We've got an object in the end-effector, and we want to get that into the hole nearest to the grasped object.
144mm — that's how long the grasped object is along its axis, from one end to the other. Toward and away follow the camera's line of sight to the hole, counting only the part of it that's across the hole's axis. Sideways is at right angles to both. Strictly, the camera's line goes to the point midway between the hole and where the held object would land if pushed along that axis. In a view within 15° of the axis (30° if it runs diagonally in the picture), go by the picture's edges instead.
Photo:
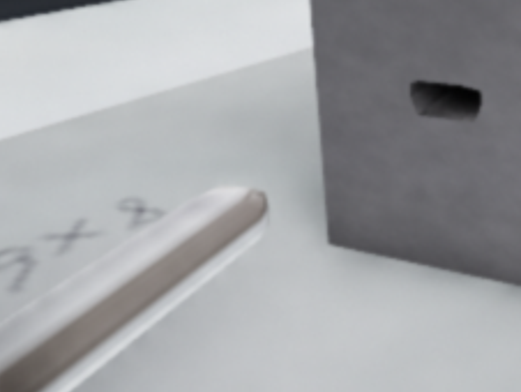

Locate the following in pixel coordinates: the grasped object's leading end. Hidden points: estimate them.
(245, 204)

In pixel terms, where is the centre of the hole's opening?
(445, 101)

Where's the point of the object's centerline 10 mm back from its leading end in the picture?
(150, 272)

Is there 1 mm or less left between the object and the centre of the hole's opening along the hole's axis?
no

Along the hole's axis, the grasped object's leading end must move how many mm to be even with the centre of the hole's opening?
35 mm

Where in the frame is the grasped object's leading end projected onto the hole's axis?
(273, 235)

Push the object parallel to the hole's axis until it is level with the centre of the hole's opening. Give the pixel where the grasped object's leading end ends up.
(425, 80)

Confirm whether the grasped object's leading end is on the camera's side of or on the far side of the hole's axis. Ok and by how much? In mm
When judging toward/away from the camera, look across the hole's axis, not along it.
1 mm to the far side

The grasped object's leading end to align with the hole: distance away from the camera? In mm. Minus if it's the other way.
-1

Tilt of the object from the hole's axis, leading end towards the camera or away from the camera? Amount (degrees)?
6° towards

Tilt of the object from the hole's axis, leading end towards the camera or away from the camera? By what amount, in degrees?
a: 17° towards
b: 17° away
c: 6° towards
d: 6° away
c

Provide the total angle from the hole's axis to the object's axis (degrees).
6
